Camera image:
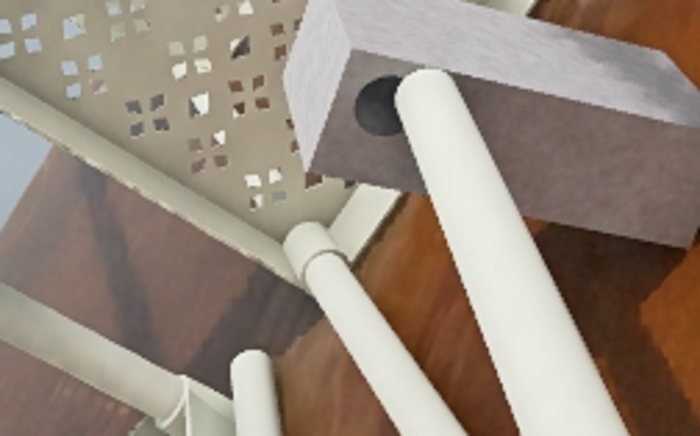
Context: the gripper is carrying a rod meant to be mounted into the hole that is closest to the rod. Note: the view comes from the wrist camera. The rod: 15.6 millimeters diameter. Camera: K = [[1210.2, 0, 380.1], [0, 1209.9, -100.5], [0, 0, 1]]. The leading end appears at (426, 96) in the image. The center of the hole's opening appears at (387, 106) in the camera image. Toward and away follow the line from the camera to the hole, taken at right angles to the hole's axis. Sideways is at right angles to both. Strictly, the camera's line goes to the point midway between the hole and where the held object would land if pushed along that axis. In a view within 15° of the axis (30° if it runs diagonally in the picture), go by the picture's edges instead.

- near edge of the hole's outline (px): (375, 79)
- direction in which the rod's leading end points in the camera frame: [-0.17, -0.32, 0.93]
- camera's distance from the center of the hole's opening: 30.2 cm
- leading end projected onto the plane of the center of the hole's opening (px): (426, 96)
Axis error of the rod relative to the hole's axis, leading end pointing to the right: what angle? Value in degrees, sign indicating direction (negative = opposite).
+0.7
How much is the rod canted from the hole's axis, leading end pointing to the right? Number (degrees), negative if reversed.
+0.7
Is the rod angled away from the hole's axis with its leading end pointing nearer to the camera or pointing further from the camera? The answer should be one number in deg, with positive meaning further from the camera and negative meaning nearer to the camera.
+1.0
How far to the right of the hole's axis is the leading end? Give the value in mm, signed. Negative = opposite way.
+10
